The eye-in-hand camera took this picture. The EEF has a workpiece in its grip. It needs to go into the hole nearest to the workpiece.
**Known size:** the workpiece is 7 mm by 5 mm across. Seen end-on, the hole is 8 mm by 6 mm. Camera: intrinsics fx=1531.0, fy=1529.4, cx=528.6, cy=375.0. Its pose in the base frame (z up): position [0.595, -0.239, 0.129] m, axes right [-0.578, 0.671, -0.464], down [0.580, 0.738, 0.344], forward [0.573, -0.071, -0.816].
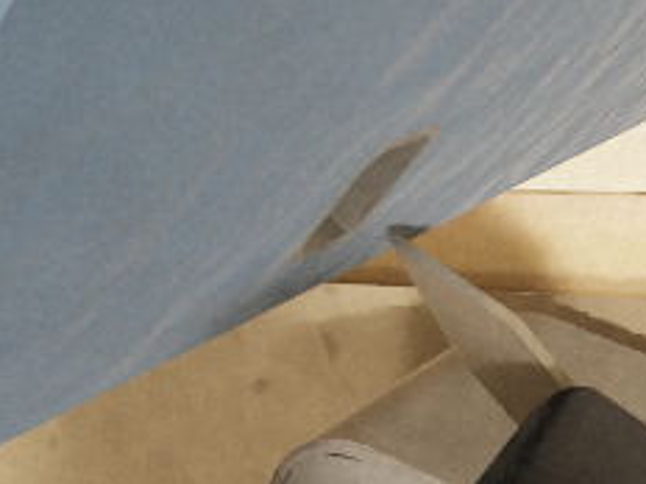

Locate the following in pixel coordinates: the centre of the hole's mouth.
(365, 194)
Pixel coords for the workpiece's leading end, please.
(392, 236)
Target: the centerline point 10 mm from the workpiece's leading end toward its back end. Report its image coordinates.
(509, 368)
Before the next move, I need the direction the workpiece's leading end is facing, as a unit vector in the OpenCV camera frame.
[-0.66, -0.75, -0.10]
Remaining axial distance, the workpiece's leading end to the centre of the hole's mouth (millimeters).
1.0 mm
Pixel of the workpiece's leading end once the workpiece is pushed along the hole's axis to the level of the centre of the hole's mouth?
(381, 223)
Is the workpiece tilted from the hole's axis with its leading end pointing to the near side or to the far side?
near side
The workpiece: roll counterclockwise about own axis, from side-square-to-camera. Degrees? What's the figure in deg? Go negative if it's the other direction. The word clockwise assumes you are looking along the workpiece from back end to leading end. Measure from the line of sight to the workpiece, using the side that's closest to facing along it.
-36
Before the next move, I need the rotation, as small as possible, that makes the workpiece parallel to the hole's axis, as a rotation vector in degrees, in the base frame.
[7, 0, 6]
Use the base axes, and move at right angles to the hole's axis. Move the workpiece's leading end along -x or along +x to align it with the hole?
-x
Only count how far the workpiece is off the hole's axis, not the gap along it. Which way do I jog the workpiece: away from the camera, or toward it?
toward
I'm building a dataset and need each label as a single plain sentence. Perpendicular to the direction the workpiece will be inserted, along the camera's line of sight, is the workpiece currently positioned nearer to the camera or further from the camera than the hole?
It is positioned further from the camera.
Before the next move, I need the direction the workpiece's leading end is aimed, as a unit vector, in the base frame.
[-0.11, -0.99, 0.13]
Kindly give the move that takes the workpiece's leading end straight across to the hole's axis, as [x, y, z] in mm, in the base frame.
[-4.9, 0.0, 6.2]
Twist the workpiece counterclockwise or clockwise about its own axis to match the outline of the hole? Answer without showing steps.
clockwise
